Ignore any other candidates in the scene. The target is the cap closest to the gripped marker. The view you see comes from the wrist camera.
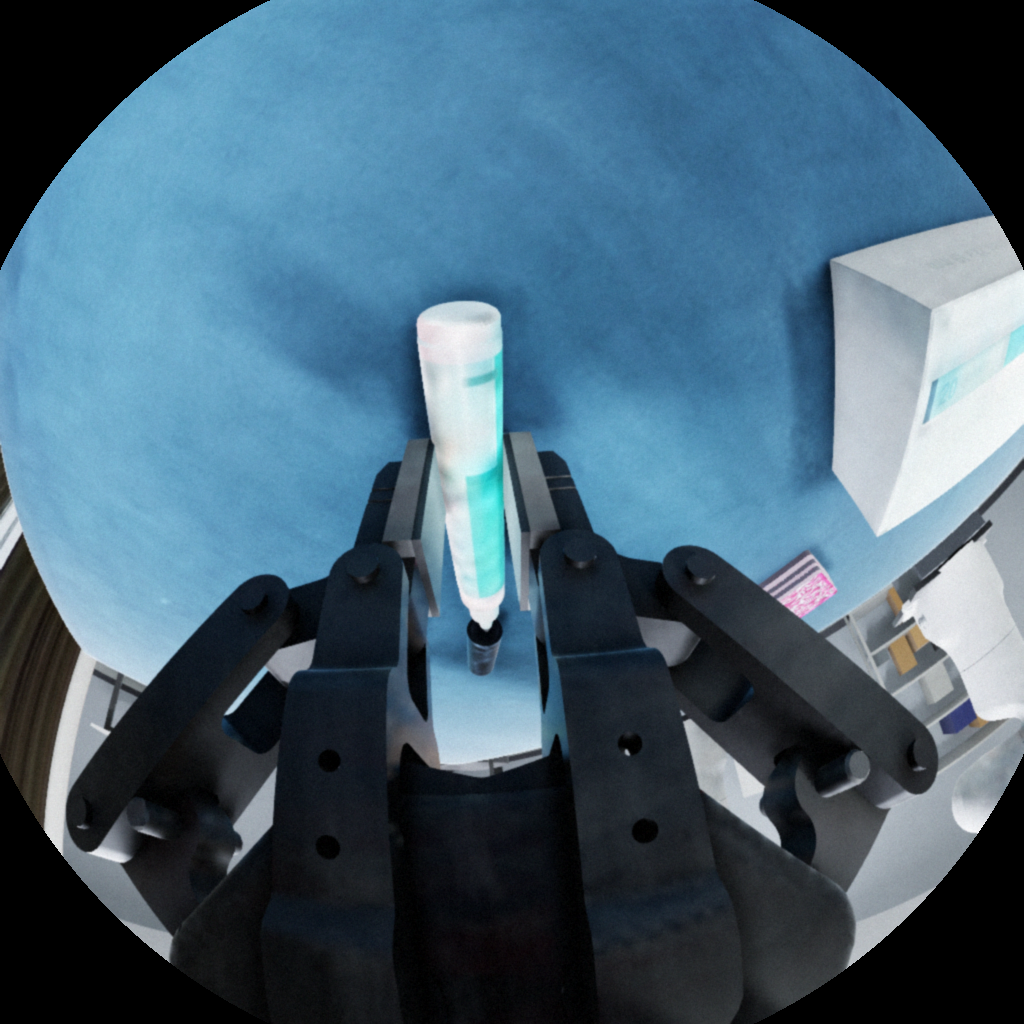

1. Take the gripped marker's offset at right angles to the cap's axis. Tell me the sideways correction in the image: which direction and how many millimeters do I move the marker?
Left, 0.8 mm

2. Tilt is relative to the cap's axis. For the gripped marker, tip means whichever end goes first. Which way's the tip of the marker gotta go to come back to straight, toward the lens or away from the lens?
Toward

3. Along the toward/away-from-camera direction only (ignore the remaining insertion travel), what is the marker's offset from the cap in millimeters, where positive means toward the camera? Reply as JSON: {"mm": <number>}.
{"mm": 2.2}

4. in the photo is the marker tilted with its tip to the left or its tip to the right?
right

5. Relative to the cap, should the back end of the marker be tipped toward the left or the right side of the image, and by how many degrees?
Toward the right side, 6 degrees
